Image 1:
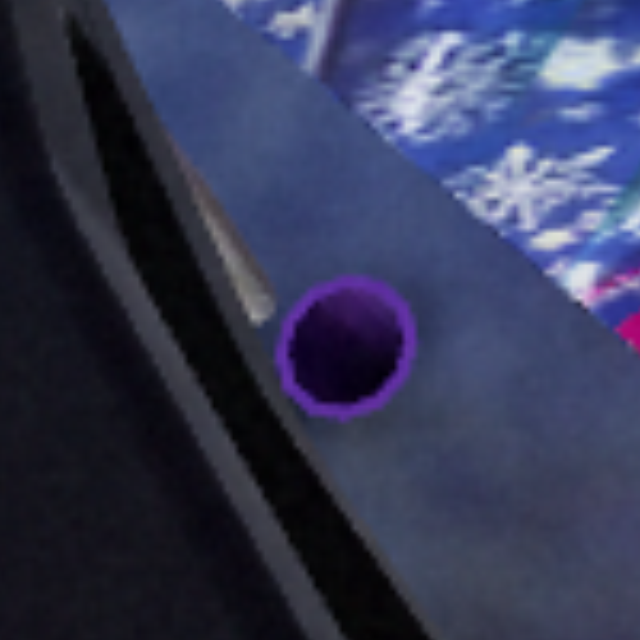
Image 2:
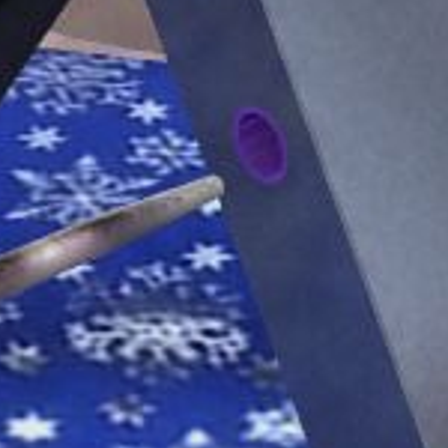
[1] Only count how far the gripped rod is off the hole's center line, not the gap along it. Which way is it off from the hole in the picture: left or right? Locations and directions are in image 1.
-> Left
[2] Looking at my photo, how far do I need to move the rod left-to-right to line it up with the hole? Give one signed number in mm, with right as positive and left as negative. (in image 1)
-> +2.8 mm
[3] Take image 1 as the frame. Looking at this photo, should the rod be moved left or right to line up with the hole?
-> It should be moved right.
